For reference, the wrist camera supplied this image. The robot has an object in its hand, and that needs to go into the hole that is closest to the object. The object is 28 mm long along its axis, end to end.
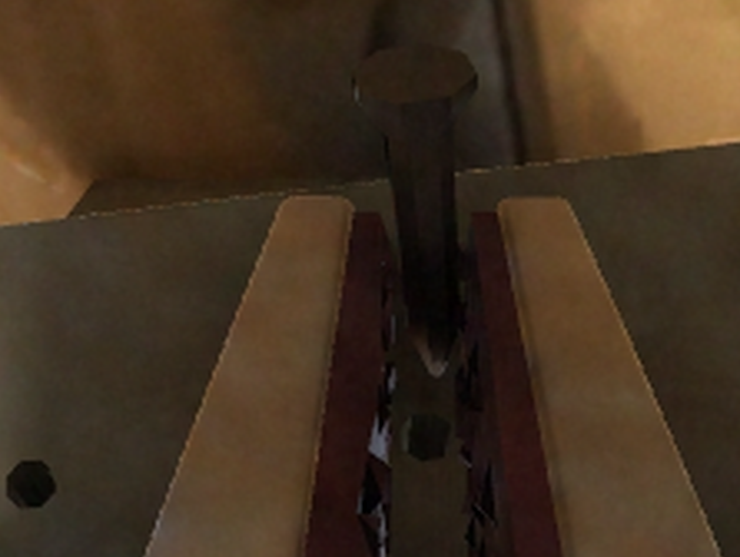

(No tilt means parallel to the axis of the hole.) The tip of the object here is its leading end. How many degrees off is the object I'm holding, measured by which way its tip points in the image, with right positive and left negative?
9°
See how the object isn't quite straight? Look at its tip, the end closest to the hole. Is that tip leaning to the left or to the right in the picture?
Right
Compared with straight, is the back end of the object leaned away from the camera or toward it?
Away from the camera
